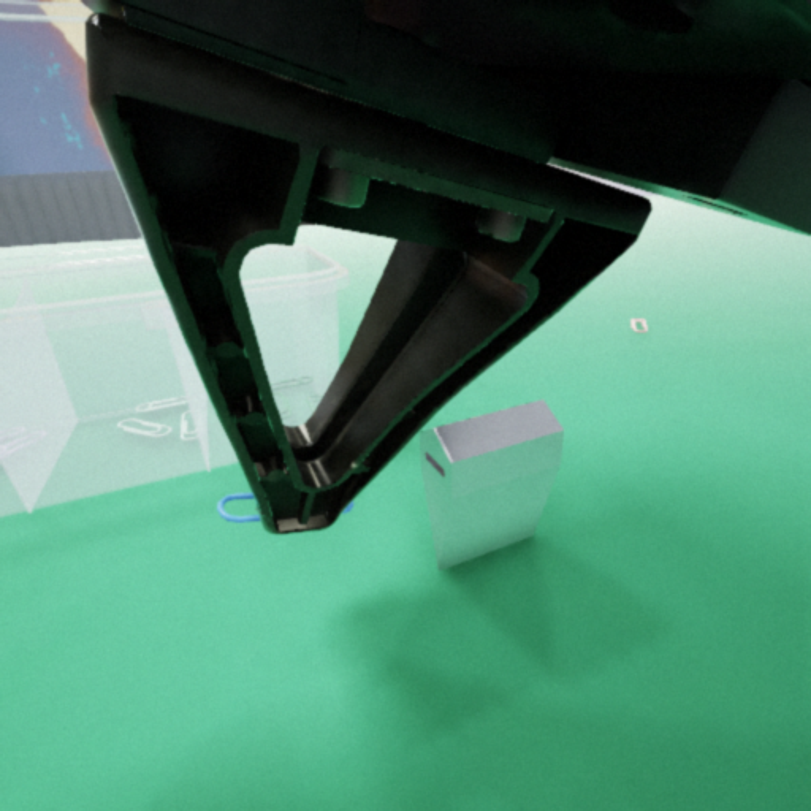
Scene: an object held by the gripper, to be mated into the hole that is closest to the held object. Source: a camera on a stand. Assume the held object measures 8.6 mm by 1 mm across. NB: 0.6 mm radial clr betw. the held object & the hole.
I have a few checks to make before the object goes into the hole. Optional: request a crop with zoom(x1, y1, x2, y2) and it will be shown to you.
zoom(180, 350, 540, 710)
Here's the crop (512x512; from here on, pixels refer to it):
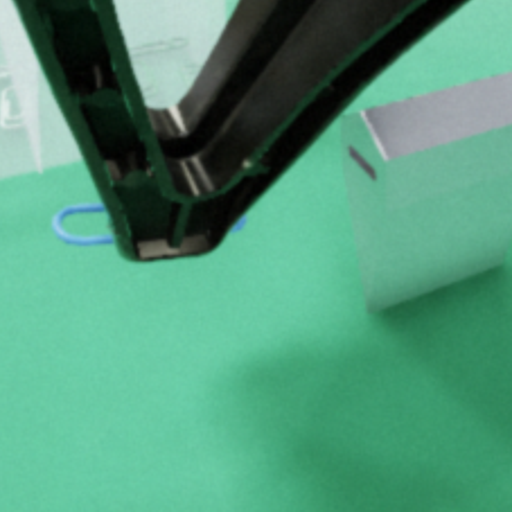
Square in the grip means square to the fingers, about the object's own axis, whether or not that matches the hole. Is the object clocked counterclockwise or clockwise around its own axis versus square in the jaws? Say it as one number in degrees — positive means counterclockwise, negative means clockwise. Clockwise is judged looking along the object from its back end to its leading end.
-1
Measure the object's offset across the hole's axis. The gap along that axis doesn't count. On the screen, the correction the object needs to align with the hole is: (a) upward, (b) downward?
(a) upward
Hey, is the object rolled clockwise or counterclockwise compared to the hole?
Clockwise
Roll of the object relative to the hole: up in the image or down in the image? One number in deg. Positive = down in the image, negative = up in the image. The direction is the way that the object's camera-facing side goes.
12
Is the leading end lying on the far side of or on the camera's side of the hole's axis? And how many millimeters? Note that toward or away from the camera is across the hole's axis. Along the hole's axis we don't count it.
Far side, 3.4 mm
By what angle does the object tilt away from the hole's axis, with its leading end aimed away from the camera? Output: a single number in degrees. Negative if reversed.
14
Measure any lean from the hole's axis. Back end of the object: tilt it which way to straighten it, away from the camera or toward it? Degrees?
Away from the camera, 14°
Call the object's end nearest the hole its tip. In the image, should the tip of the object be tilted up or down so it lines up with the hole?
up
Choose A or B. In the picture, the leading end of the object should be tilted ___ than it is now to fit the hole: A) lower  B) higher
B
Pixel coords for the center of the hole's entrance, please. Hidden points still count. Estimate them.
(361, 162)
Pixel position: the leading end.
(245, 211)
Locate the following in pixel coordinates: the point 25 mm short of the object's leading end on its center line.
(77, 221)
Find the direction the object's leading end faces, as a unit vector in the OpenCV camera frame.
[0.85, 0.05, 0.52]
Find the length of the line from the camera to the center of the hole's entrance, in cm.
11.0 cm
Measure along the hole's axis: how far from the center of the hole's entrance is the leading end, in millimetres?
19.5 mm
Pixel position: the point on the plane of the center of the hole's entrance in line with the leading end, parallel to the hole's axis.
(358, 177)
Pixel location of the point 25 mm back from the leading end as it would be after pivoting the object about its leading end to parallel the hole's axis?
(77, 261)
